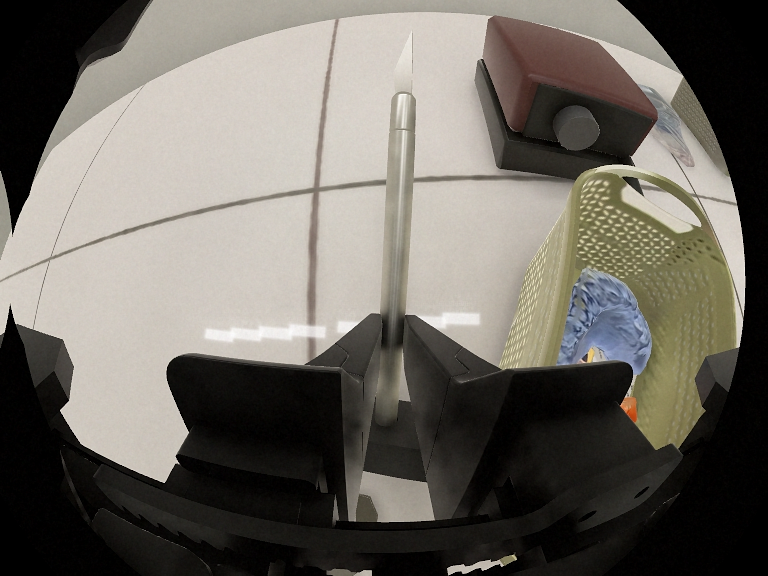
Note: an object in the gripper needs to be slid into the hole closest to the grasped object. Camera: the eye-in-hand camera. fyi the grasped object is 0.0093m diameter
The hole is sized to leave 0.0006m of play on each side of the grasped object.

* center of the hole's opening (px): (386, 418)
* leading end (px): (385, 421)
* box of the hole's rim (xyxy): [374, 411, 398, 425]
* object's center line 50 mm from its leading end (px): (392, 311)
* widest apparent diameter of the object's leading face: 22 px
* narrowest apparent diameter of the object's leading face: 13 px
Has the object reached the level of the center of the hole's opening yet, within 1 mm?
yes
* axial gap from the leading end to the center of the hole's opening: 0.4 mm
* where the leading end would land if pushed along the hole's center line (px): (385, 422)
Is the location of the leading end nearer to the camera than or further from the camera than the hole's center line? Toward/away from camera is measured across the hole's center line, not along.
nearer
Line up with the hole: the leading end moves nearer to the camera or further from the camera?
further
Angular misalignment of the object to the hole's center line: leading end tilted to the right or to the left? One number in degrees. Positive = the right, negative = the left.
0
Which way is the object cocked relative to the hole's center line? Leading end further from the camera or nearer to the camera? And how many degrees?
further, 1°
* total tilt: 1°
